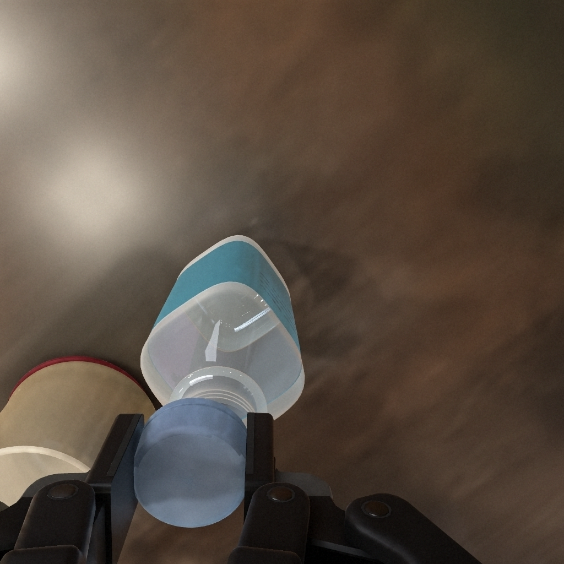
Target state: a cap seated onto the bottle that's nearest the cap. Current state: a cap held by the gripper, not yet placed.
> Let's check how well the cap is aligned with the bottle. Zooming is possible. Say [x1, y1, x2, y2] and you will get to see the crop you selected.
[50, 350, 250, 550]
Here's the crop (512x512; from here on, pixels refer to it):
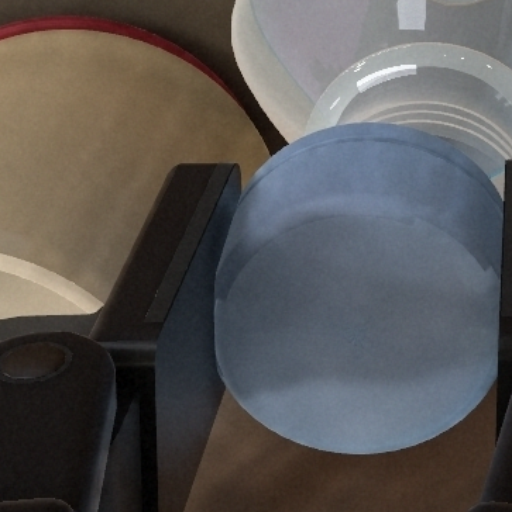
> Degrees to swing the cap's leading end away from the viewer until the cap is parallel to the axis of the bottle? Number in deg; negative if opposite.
1
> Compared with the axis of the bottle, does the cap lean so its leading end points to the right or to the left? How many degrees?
left, 1 degree
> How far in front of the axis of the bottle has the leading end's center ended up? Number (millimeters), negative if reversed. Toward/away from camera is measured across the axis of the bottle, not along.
2.8
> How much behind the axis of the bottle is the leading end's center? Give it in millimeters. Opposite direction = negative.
-2.8
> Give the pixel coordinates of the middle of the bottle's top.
(420, 229)
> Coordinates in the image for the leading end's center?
(372, 246)
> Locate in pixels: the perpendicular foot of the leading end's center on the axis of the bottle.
(414, 274)
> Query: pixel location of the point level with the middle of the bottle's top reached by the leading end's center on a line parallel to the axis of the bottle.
(380, 202)
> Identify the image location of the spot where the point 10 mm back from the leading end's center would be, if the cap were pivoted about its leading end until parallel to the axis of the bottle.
(362, 299)
